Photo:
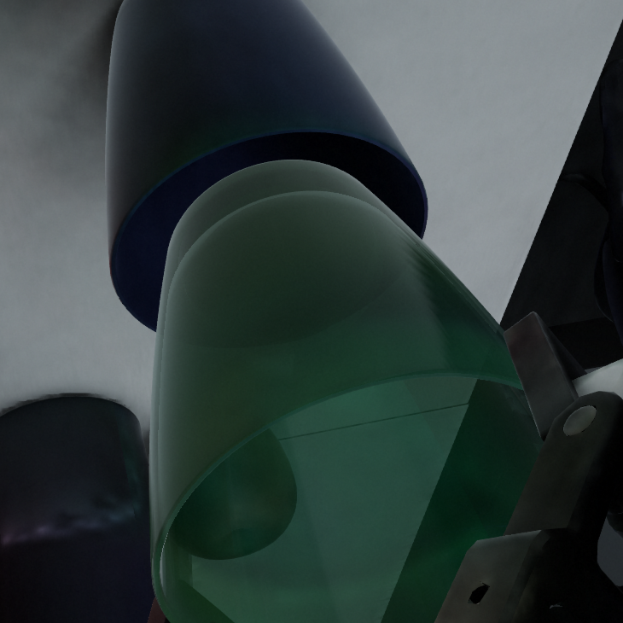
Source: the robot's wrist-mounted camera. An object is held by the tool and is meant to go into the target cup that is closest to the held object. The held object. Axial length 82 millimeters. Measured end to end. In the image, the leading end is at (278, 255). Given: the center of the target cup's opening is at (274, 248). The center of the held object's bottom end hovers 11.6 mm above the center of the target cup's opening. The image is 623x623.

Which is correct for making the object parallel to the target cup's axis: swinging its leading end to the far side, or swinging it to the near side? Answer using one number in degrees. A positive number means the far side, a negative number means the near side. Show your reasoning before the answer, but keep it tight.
If it were straight, the object would be seen about 53° from end-on
It's seen about 39° from end-on
Its tail end leans 53 - 39 = 14° to the near side, so its leading end points to the far side
Answer: -14
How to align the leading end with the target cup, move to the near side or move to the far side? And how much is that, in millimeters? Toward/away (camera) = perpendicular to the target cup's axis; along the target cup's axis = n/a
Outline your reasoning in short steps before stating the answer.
Leading end at (278, 255), target cup at (274, 248)
Gap along the axis ≈ 11.6 mm
Pushed straight in, it lands at (266, 217)
Its miss has a component of 32.8 px to the near side
Scale that way ≈ 2.68 px/mm
Offset = 32.8 / 2.68 = 12.2 mm
Answer: 12.2 mm to the far side
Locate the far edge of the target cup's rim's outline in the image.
(300, 330)
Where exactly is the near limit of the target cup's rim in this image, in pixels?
(241, 141)
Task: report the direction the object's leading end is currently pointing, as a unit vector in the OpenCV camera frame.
[-0.30, -0.68, 0.67]
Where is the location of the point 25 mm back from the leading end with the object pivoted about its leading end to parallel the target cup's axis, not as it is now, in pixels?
(306, 344)
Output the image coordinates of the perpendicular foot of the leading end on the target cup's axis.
(286, 286)
